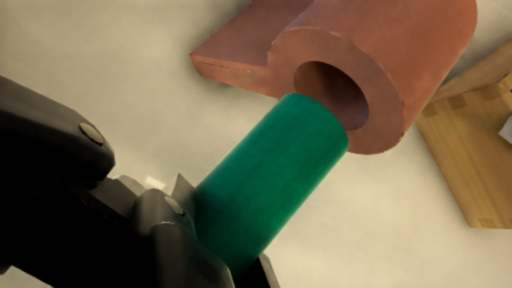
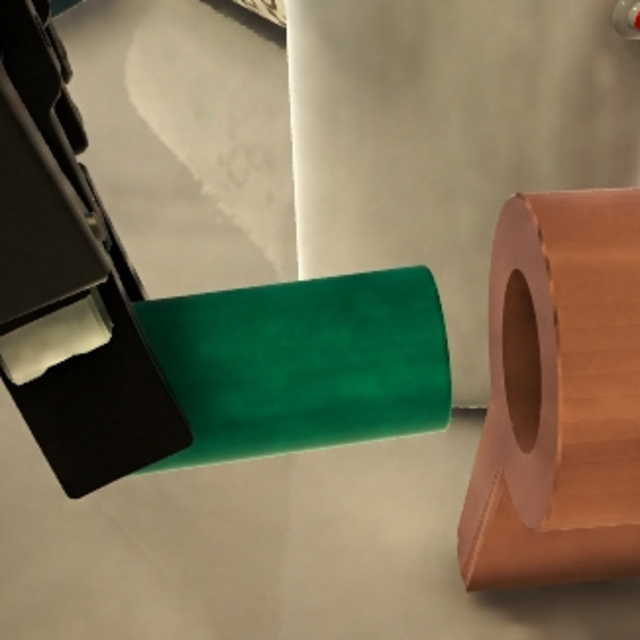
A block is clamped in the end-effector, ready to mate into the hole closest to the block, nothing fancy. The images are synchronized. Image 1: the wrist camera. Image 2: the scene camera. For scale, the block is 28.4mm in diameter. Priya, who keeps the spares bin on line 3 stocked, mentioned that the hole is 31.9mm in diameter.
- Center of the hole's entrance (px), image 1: [329, 97]
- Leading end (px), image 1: [314, 124]
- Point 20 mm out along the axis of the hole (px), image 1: [297, 133]
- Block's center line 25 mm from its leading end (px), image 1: [267, 176]
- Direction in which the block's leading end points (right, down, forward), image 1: [0.65, -0.68, 0.33]
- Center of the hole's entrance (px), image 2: [521, 361]
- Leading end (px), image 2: [437, 347]
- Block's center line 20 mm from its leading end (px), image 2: [319, 363]
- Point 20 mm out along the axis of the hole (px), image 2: [406, 368]
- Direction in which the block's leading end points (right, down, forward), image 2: [0.97, -0.11, 0.23]
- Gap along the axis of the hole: 14.9 mm
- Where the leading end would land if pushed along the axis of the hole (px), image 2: [523, 341]
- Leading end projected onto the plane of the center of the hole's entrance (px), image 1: [338, 96]
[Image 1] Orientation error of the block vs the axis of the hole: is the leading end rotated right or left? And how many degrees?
1° right
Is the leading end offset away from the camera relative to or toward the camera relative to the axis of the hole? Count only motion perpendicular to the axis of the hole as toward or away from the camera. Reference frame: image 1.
Toward
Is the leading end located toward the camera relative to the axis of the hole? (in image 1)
Yes
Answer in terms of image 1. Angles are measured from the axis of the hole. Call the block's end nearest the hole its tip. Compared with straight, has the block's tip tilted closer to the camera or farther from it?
Closer to the camera.
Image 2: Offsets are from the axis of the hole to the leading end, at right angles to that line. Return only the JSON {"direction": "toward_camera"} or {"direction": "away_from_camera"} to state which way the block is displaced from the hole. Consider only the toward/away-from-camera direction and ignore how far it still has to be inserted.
{"direction": "toward_camera"}
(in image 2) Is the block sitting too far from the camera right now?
No
